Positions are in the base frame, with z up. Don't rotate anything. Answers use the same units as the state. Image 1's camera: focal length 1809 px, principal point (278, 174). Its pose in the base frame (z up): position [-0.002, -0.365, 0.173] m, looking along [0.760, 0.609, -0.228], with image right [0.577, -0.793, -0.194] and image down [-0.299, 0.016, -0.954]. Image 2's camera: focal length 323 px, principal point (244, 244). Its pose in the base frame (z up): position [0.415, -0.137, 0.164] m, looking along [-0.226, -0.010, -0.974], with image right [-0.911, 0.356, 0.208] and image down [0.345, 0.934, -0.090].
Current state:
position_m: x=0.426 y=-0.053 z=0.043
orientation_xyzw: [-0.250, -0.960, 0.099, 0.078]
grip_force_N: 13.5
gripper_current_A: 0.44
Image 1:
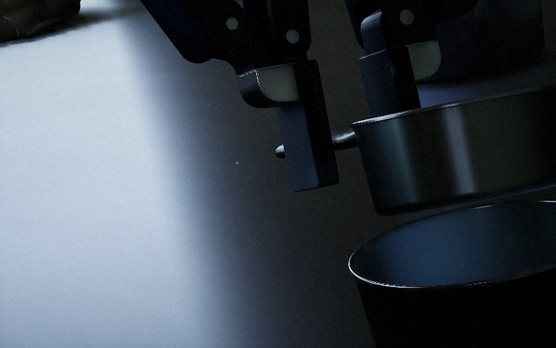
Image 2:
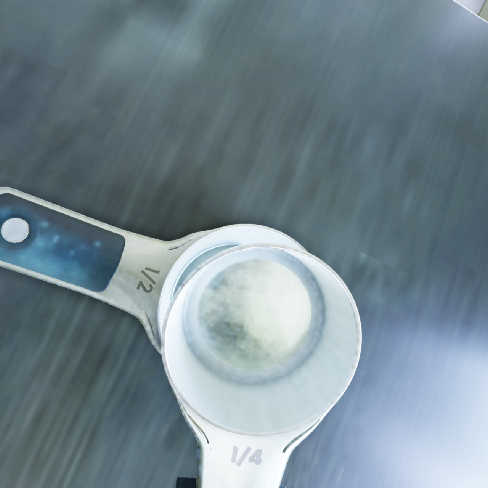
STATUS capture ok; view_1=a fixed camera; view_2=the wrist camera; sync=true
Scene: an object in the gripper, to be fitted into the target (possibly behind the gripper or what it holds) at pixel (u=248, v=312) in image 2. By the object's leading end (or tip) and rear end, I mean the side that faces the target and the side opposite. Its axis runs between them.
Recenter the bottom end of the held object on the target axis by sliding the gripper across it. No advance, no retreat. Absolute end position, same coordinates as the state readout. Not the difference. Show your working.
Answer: Now at x=0.426 y=-0.053 z=0.043
Move by x=0.000 y=0.001 z=0.000
x: 0.426 + 0.000 = 0.426
y: -0.053 + 0.001 = -0.052
z: 0.043 + 0.000 = 0.043
=> x=0.426 y=-0.052 z=0.043
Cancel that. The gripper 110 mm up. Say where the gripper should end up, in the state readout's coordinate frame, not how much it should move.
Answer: x=0.426 y=-0.053 z=0.153
